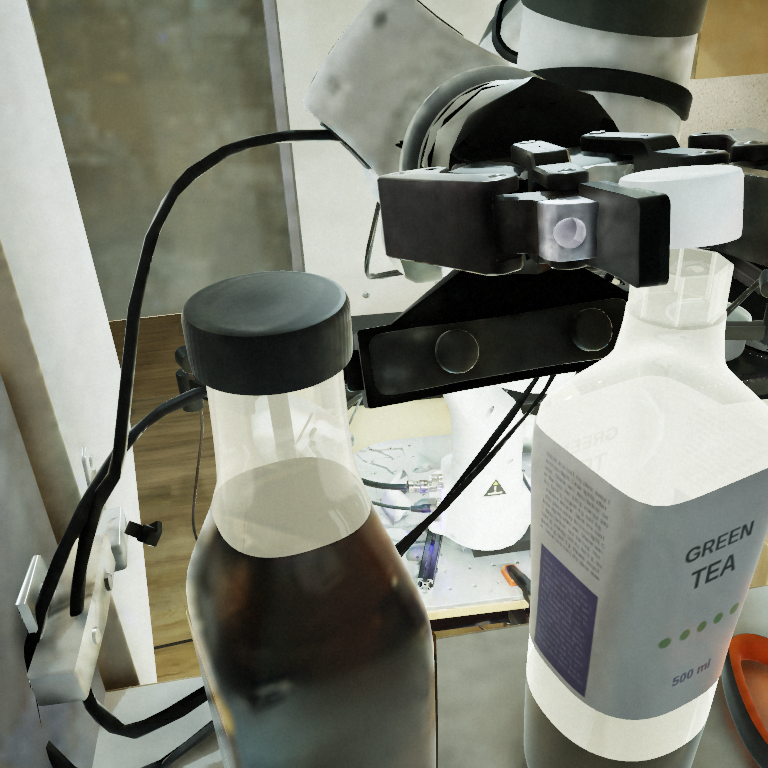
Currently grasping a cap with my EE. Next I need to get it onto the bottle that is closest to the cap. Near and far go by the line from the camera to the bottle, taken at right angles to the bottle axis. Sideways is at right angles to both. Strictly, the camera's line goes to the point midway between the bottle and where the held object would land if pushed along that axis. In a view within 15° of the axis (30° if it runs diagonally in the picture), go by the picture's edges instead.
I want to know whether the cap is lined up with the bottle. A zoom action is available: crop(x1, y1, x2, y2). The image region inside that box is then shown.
crop(538, 120, 768, 350)
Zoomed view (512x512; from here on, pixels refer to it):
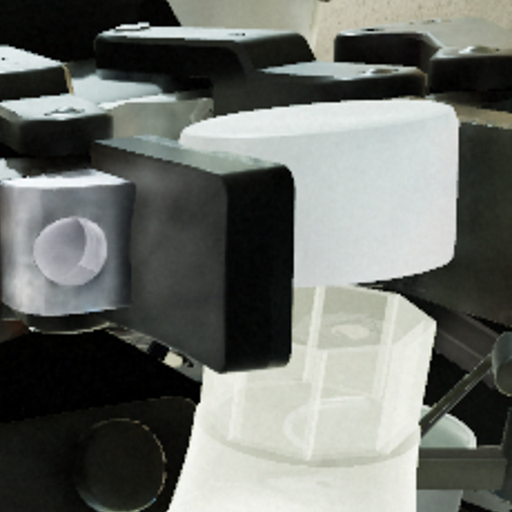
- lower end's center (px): (313, 262)
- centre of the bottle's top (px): (322, 314)
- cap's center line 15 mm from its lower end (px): (314, 133)
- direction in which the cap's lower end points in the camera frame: [0.12, 0.94, 0.32]
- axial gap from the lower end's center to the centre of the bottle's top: 5.6 mm
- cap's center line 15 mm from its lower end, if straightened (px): (331, 136)
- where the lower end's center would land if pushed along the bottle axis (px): (307, 307)
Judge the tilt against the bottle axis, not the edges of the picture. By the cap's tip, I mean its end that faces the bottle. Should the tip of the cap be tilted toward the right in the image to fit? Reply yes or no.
no
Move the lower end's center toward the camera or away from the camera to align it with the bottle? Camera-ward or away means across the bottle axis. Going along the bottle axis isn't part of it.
toward
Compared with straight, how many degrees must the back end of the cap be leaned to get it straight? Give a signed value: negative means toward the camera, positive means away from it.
-8°
